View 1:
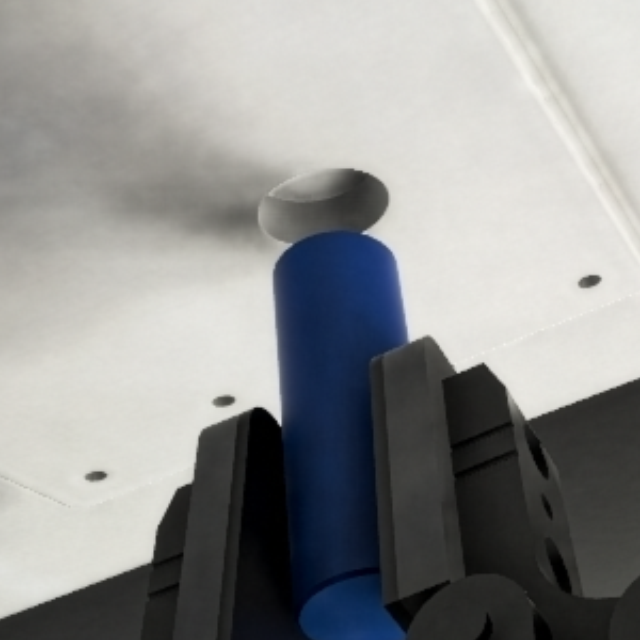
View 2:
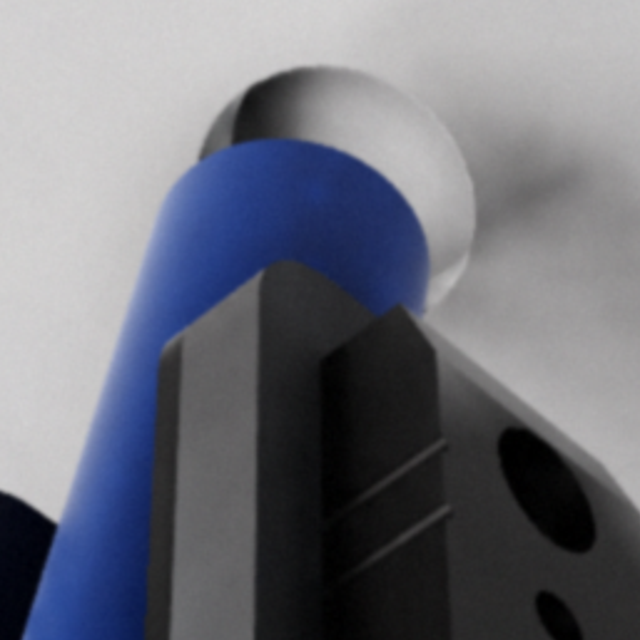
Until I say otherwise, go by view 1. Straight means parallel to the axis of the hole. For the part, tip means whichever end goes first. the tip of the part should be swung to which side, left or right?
left
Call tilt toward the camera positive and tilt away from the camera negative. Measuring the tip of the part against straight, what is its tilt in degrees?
-12°
